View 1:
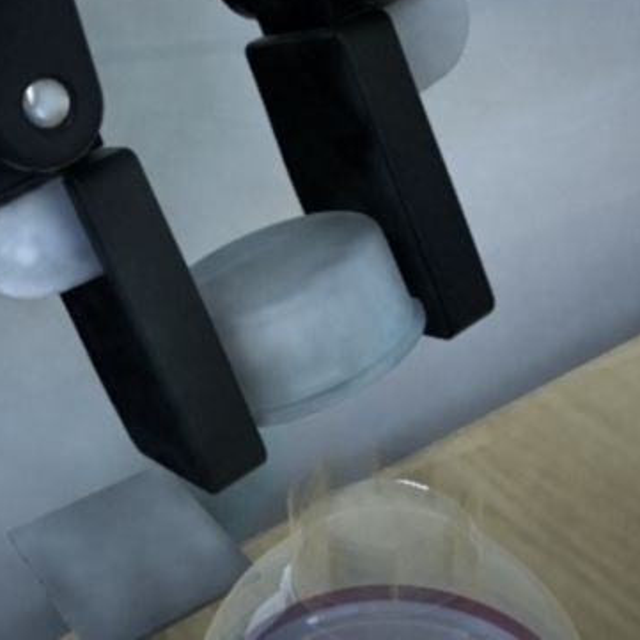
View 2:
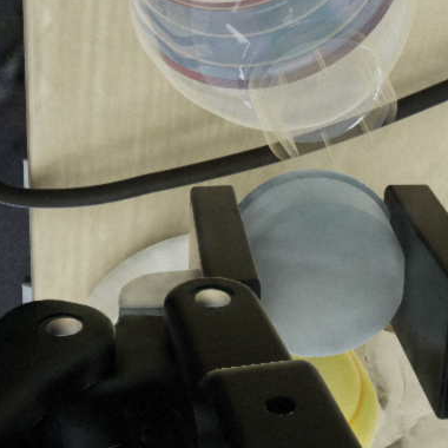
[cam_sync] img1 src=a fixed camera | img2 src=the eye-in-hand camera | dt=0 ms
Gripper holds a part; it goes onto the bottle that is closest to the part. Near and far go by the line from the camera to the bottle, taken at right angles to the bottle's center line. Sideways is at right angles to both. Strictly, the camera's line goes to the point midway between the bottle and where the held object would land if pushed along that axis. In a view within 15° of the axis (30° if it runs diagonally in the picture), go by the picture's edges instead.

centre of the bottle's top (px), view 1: x=383, y=496
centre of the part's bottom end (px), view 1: x=303, y=358
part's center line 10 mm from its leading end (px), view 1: x=270, y=281
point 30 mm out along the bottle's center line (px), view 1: x=376, y=310
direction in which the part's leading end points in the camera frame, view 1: [0.39, 0.87, 0.29]
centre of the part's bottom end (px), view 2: x=308, y=250
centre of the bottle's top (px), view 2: x=331, y=120
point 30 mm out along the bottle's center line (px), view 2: x=381, y=235
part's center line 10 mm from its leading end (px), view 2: x=318, y=278
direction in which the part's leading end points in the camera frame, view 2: [-0.02, -0.37, 0.93]
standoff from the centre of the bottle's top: 30.2 mm
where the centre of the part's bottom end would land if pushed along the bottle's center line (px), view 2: x=266, y=133
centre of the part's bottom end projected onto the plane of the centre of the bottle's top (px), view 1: x=318, y=547
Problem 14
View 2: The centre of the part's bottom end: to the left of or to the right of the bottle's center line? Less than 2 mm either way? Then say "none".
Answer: left
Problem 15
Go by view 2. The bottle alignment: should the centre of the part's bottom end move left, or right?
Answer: right
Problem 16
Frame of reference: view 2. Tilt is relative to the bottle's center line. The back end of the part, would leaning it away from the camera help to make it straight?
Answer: Yes
